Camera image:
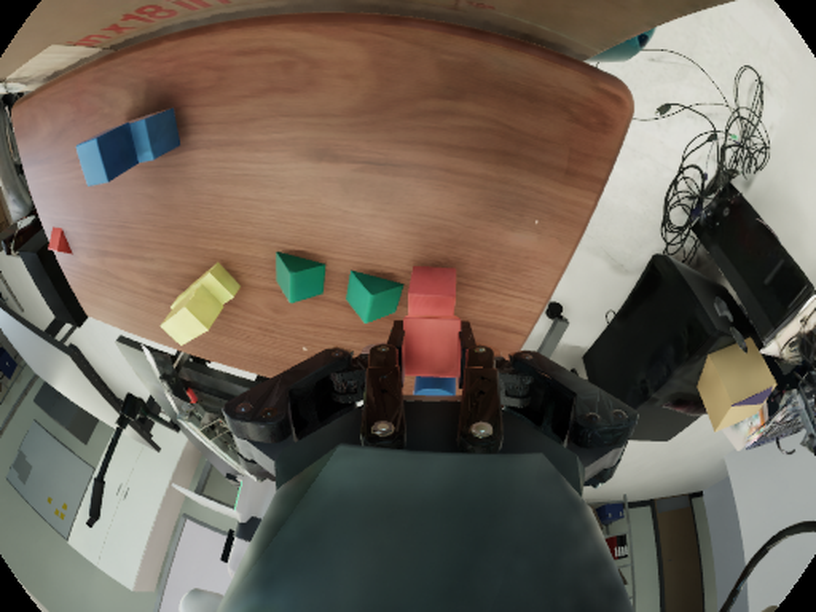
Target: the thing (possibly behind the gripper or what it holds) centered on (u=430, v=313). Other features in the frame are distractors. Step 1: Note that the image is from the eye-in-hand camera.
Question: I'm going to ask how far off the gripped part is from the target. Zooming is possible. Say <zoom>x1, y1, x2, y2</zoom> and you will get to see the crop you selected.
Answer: <zoom>350, 260, 510, 420</zoom>
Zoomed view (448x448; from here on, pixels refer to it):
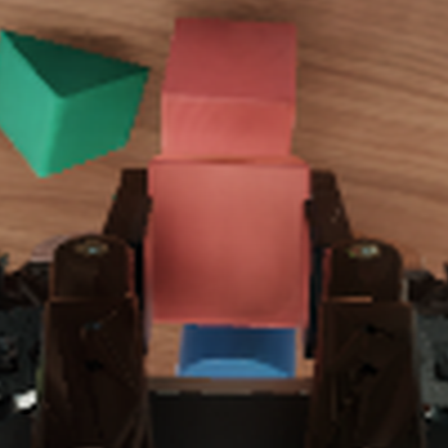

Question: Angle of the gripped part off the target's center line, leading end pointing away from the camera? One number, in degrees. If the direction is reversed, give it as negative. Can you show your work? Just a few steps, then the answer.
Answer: If it were straight, the gripped part would be seen about 48° from end-on
It's seen about 8° from end-on
Its tail end leans 48 - 8 = 40° nearer to the camera, so its leading end points further from the camera
Final answer: 40

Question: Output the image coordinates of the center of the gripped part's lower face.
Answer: [227, 224]

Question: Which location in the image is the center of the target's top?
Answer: [225, 149]

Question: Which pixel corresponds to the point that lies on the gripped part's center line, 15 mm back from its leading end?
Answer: [227, 235]

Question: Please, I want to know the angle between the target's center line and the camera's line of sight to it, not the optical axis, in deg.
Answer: 44 degrees

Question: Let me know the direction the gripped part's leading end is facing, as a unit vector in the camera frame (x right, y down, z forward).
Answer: [0.06, -0.03, 1.00]

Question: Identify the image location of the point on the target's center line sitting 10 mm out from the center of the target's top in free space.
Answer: [222, 180]

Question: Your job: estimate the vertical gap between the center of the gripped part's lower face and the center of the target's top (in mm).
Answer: 23.2 mm

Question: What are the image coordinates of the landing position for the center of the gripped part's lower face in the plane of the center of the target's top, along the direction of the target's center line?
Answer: [234, 148]

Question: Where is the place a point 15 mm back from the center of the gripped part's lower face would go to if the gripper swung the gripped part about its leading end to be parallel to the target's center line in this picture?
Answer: [221, 281]
